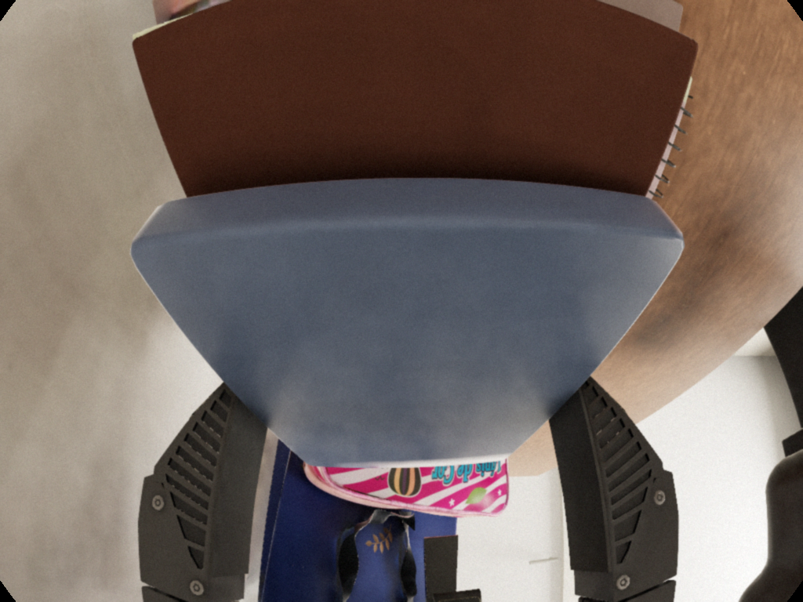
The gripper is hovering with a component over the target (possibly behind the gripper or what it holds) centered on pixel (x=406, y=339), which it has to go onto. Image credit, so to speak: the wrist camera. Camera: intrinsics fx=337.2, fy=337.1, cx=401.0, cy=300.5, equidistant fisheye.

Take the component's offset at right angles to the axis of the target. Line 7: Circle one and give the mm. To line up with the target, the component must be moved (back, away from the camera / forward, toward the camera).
Forward, toward the camera, 10.4 mm
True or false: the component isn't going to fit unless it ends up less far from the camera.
True
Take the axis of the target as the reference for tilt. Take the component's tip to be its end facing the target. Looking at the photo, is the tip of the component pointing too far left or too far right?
It's pointing too far left.
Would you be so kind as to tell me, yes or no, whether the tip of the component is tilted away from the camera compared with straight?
Yes
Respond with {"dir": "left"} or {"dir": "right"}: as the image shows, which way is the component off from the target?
{"dir": "right"}
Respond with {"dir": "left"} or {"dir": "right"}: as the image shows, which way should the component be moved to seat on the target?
{"dir": "left"}
